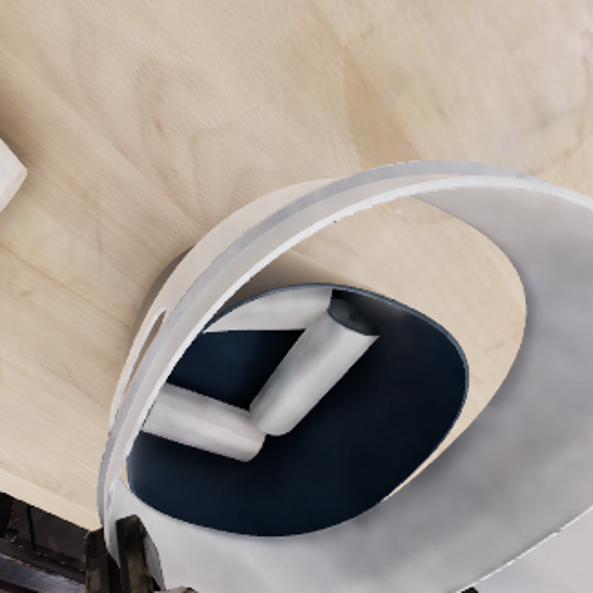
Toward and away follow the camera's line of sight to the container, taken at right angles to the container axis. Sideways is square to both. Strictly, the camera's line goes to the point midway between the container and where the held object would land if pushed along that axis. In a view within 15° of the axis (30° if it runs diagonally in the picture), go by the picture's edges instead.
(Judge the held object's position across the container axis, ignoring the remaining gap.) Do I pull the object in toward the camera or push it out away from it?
Push it out away from the camera, 32.3 mm.
